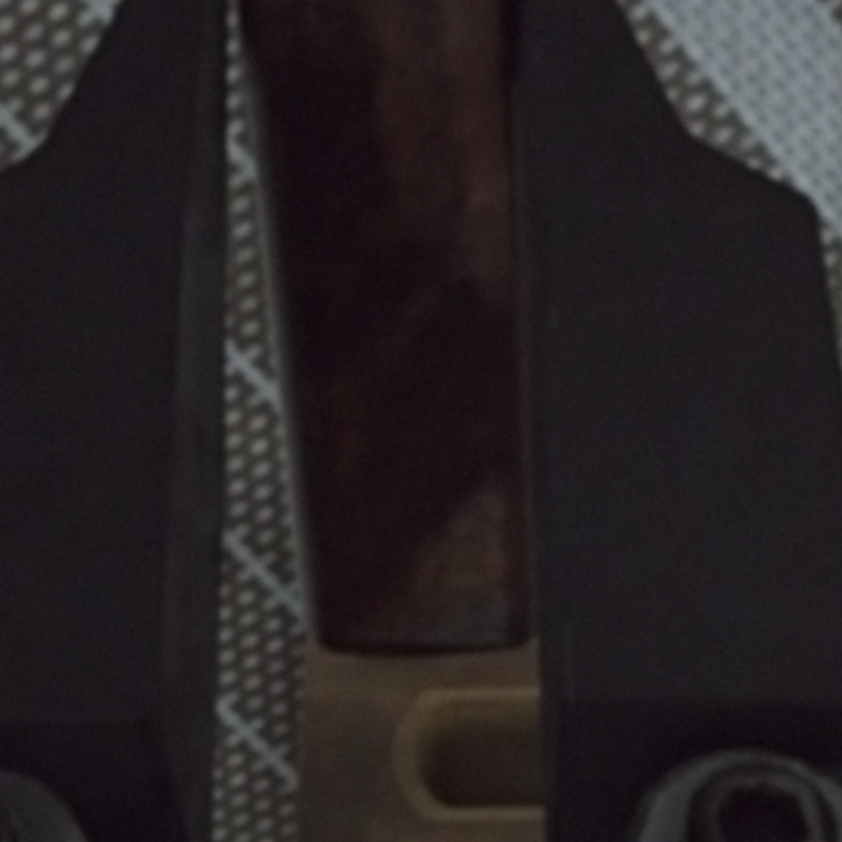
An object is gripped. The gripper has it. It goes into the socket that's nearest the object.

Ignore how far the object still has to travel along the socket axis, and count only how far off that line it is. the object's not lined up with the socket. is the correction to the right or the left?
to the right
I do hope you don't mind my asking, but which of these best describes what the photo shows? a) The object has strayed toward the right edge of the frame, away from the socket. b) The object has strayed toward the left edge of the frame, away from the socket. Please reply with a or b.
b
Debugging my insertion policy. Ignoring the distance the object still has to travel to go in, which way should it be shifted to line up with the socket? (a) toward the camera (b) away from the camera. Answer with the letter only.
a
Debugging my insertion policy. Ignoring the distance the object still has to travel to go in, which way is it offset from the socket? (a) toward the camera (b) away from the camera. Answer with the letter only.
b
